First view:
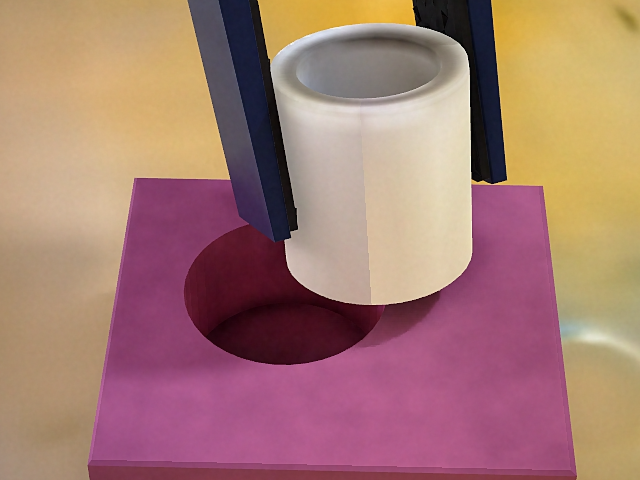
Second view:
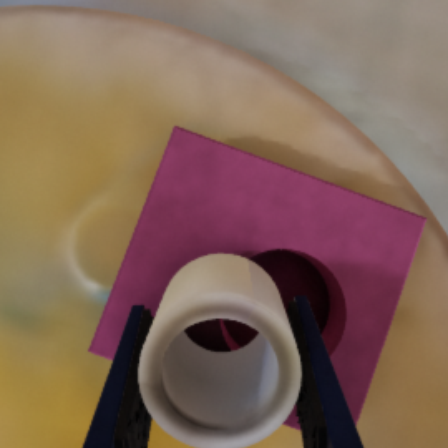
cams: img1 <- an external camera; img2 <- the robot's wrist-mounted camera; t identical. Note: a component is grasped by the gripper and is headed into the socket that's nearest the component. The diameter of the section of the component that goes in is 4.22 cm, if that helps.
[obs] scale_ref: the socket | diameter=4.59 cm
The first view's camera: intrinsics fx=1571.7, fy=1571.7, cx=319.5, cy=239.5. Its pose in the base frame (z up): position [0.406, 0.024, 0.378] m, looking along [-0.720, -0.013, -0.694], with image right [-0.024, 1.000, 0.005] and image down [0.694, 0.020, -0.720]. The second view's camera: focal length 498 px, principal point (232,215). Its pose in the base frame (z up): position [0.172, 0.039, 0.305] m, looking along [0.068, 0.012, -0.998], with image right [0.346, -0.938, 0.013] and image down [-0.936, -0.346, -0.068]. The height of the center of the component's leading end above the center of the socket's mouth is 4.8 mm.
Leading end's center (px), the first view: (379,255)
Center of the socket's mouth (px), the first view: (285,288)
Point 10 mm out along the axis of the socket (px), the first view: (285,257)
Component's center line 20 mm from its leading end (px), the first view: (374,178)
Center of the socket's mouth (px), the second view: (283,312)
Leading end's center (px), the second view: (222,311)
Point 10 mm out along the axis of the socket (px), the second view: (286,316)
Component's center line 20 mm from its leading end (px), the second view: (221,333)
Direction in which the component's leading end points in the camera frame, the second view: [-0.01, -0.16, 0.99]
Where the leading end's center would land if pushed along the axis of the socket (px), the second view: (222,309)
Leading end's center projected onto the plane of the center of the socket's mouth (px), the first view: (378,269)
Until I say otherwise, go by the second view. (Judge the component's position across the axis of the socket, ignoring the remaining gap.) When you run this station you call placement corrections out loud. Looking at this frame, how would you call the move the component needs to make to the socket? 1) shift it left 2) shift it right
2
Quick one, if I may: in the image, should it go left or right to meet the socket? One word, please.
right
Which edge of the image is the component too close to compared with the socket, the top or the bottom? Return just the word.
top
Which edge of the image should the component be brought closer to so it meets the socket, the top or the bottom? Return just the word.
bottom
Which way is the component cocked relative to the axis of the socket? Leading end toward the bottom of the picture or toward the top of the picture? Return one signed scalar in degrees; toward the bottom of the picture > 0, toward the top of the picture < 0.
-13
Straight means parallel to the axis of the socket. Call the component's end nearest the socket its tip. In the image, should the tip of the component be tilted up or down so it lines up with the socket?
down
